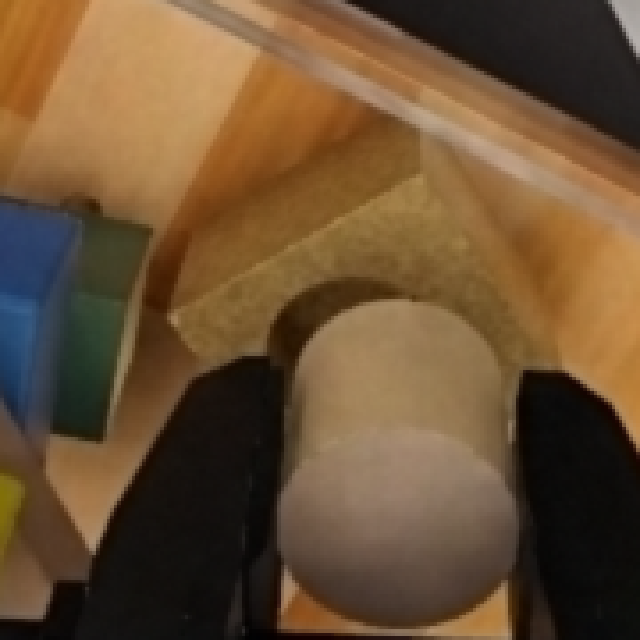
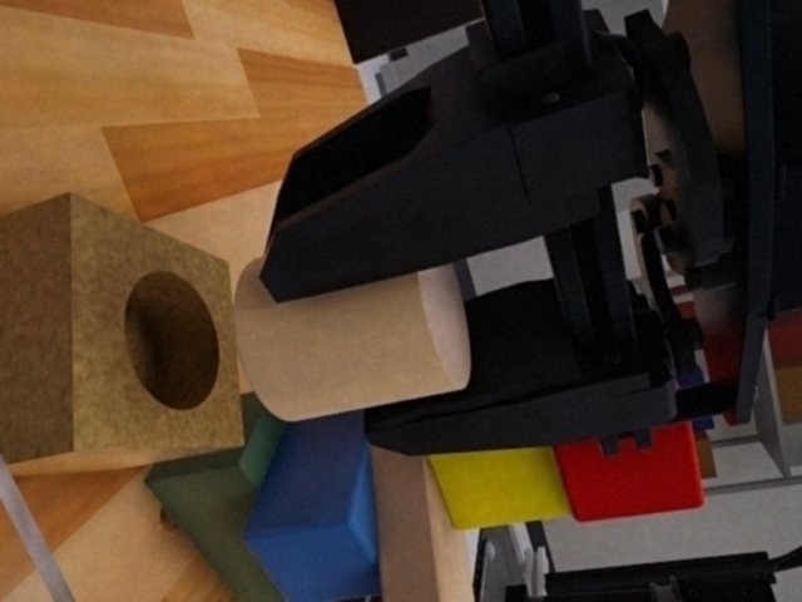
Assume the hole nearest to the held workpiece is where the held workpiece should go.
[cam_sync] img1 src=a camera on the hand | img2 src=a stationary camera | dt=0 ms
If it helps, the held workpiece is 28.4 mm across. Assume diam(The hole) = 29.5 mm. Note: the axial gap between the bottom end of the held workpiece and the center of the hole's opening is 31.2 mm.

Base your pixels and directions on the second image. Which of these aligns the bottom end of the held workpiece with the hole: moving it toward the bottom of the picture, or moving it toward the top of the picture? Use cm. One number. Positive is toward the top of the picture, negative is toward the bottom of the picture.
+0.4
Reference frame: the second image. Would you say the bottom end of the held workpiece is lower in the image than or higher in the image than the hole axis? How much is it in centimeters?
0.4 cm lower
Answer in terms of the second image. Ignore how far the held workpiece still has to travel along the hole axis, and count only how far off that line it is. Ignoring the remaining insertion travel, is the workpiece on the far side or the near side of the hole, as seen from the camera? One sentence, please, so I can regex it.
It is on the near side.
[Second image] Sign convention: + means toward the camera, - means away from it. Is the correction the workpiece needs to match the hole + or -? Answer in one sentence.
The correction is -.
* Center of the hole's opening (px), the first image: (355, 358)
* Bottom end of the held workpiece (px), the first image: (397, 390)
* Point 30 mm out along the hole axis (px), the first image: (350, 470)
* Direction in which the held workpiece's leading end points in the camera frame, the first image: [0.06, -0.37, 0.93]
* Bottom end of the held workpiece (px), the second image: (280, 338)
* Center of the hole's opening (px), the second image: (176, 339)
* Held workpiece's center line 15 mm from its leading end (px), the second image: (360, 319)
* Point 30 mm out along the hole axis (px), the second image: (304, 307)
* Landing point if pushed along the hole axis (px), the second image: (132, 373)
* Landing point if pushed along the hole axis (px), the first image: (396, 282)
